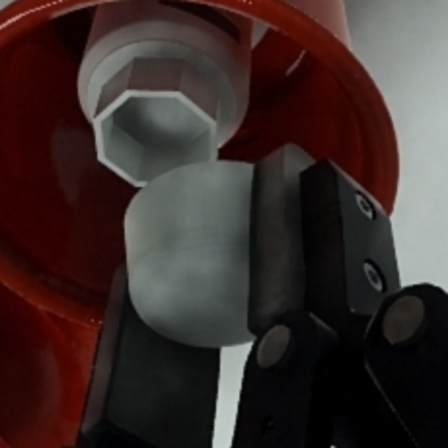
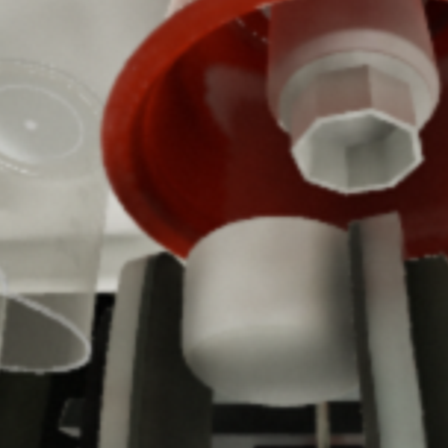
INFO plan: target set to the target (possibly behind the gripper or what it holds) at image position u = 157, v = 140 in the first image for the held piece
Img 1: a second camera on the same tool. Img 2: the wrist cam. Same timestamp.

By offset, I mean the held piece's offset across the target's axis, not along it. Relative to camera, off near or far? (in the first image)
Near
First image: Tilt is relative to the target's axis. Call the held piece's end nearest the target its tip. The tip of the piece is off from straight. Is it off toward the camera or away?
toward
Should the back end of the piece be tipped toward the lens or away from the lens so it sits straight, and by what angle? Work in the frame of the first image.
Toward the lens, 6°
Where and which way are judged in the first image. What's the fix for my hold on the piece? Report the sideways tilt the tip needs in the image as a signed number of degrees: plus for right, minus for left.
5°
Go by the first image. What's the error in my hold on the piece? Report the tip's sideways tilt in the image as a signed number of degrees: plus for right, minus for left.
-5°
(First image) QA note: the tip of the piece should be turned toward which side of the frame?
Right
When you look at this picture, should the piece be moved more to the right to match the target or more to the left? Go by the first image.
left
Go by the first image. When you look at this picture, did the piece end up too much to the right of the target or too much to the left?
right
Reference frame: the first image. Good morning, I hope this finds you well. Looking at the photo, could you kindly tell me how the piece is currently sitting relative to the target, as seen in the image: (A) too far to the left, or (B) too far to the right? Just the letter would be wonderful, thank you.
B
